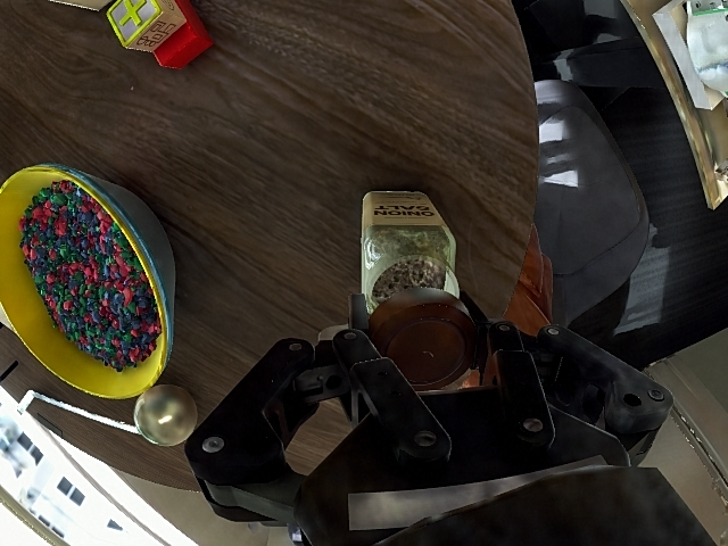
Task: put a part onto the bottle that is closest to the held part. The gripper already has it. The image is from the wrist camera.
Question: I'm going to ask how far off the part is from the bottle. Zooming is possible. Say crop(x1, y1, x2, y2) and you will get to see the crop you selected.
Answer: crop(290, 210, 490, 410)
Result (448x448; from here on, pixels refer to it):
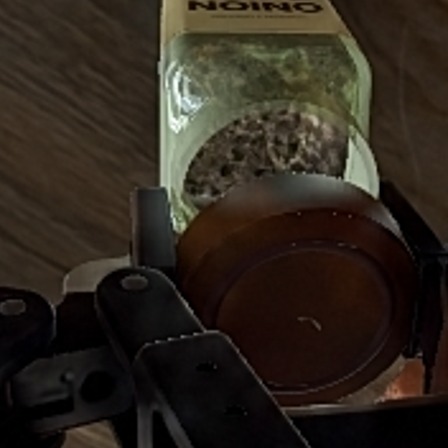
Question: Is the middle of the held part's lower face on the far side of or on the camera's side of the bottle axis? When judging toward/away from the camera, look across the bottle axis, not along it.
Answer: Far side
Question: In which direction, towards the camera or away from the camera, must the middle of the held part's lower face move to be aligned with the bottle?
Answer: Towards
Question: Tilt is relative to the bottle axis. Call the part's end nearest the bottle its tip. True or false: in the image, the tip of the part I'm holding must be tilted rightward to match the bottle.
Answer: True
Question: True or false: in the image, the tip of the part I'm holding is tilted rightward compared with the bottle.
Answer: False
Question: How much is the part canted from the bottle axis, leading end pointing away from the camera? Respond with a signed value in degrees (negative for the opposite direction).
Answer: -1
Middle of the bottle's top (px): [276, 197]
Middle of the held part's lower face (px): [288, 280]
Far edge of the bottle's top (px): [294, 282]
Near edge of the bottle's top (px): [254, 101]
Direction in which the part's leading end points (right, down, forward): [-0.05, -0.44, 0.90]
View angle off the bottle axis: 30 degrees
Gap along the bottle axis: 7.3 mm
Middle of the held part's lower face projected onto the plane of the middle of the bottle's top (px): [283, 258]
